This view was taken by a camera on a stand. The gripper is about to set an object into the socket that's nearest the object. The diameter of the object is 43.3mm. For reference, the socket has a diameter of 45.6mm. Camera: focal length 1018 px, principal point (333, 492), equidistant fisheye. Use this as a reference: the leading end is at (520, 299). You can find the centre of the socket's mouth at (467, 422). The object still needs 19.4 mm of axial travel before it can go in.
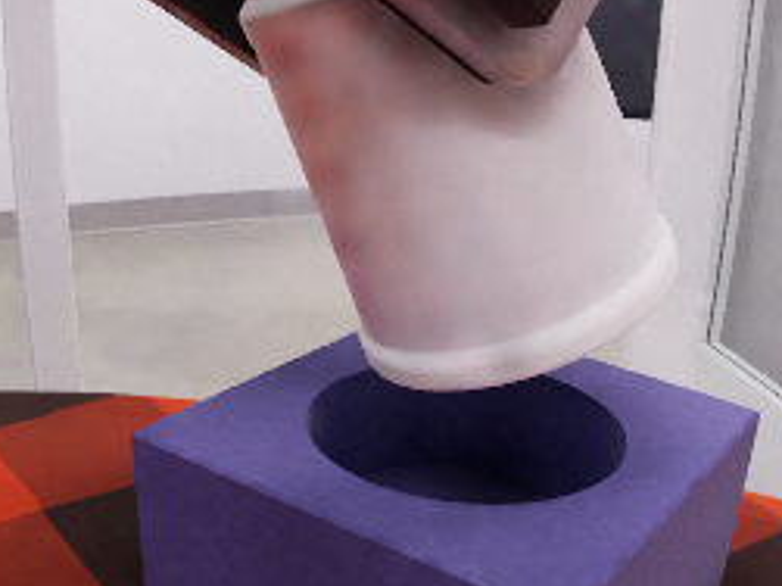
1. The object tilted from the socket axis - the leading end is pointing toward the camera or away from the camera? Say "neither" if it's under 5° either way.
away

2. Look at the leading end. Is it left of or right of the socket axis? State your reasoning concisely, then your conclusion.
Leading end at (520, 299), socket at (467, 422)
Gap along the axis ≈ 19.4 mm
Pushed straight in, it lands at (507, 431)
Its miss has a component of 41.5 px right
Scale that way ≈ 7.12 px/mm
Offset = 41.5 / 7.12 = 5.8 mm
Final answer: right

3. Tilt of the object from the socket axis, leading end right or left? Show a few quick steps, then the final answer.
Leading end at (520, 299)
30 mm back along its center line: (439, 90)
If it were straight, that would be at (538, 72)
The difference has a component of 97.7 px left
At about 8.26 px/mm, that's 97.7 / 8.26 = 11.8 mm
Its rear end leans asin(11.8 / 30) = 23° that way, so its leading end points right
Final answer: right
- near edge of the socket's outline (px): (455, 503)
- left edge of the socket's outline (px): (308, 407)
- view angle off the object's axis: 65°
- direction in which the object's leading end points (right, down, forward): [0.40, 0.76, 0.51]
